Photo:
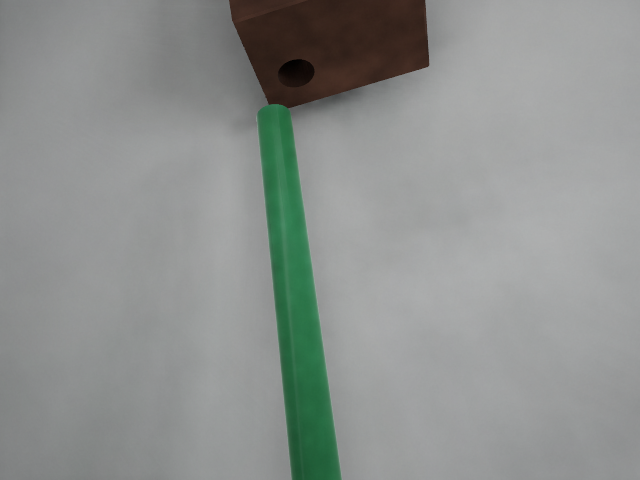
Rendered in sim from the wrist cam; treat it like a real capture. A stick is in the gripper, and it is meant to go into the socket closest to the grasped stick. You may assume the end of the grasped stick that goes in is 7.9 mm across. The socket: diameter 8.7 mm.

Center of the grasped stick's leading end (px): (273, 116)
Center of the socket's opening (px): (296, 73)
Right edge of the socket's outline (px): (314, 70)
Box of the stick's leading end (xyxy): [256, 104, 291, 128]
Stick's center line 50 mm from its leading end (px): (299, 324)
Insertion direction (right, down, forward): [-0.18, -0.85, 0.50]
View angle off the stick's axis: 46 degrees
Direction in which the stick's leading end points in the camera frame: [-0.13, -0.85, 0.51]
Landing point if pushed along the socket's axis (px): (266, 77)
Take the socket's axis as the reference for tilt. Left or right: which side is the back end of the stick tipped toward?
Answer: Left
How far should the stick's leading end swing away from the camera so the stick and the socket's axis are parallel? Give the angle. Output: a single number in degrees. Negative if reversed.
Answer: -1
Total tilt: 3 degrees
